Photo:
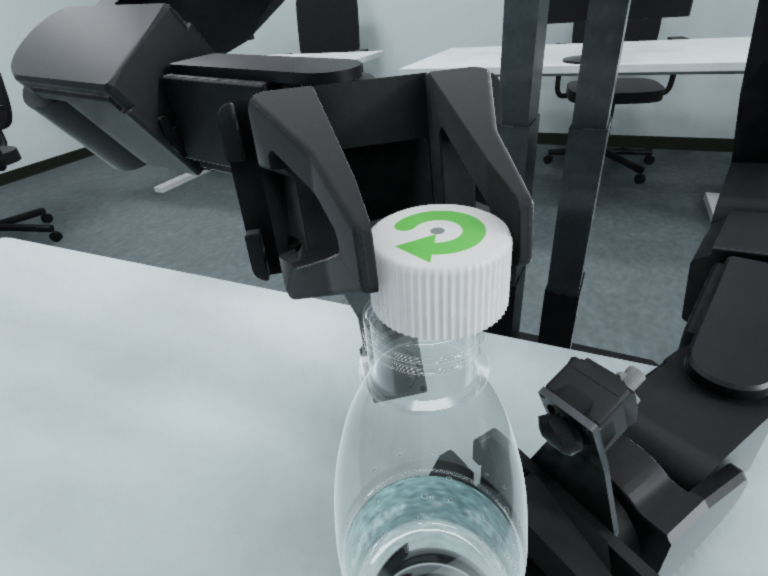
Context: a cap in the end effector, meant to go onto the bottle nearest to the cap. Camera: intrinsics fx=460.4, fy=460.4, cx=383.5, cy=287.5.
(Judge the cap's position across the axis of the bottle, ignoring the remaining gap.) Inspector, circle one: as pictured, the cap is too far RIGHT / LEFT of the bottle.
Right
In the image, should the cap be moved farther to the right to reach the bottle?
No
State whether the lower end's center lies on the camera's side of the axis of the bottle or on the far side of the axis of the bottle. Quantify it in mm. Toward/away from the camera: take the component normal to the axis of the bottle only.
Far side, 2 mm
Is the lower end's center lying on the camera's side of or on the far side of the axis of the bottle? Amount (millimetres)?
Far side, 2 mm
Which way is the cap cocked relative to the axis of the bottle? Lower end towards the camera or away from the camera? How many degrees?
Away, 1 degree
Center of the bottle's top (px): (421, 308)
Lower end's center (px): (438, 296)
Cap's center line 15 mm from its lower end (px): (437, 239)
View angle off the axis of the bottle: 55 degrees
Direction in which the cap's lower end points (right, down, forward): [0.08, 0.83, 0.55]
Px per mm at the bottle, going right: 4.3
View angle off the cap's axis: 55 degrees
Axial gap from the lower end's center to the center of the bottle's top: 2 mm
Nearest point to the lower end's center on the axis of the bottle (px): (421, 301)
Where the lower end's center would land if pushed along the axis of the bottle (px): (438, 303)
